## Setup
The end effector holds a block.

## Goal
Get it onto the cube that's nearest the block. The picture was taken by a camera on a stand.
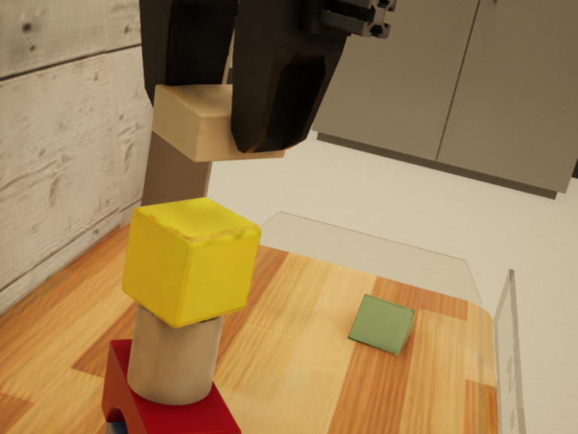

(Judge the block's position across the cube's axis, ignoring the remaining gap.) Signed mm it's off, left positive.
-1.6 mm
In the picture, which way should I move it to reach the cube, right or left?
left
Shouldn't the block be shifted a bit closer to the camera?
No
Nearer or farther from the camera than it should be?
nearer
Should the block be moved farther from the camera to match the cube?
Yes
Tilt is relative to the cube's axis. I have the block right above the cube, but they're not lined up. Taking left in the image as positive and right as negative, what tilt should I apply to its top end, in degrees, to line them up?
-3°
